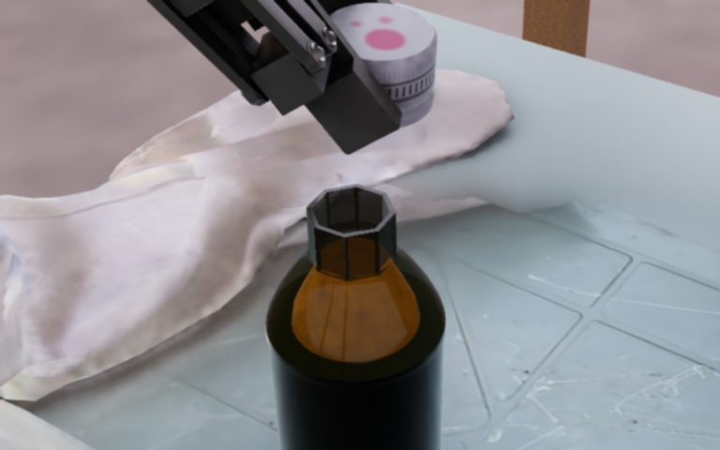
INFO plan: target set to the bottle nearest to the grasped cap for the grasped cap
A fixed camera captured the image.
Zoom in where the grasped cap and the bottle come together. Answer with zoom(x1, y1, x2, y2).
zoom(220, 0, 550, 330)
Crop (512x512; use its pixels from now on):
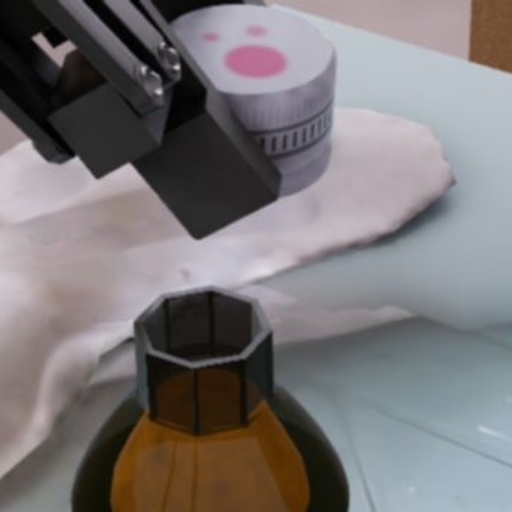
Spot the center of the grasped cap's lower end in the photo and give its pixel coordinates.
[239, 149]
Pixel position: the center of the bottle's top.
[201, 325]
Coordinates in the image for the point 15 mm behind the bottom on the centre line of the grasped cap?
[243, 67]
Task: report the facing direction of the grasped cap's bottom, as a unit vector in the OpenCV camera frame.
[-0.04, 0.78, 0.63]
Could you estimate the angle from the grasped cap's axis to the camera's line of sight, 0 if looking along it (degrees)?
57 deg
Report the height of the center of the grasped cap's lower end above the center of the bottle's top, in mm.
36 mm
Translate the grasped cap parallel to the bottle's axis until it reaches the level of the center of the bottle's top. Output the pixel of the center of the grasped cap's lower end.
[244, 334]
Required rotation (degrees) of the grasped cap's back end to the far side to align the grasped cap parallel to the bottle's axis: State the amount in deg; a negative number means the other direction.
2
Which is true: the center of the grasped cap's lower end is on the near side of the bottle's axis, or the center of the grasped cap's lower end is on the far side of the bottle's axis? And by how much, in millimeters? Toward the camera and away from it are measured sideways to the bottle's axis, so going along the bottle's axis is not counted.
near side, 3 mm
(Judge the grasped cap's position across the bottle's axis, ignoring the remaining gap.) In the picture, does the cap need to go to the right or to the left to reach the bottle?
It needs to go to the left.
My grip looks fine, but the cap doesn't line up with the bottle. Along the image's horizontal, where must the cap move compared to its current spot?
To the left of it.
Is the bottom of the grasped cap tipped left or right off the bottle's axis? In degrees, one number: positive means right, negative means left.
-4
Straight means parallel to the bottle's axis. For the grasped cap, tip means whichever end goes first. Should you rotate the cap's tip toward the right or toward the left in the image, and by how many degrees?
Toward the right, 4°
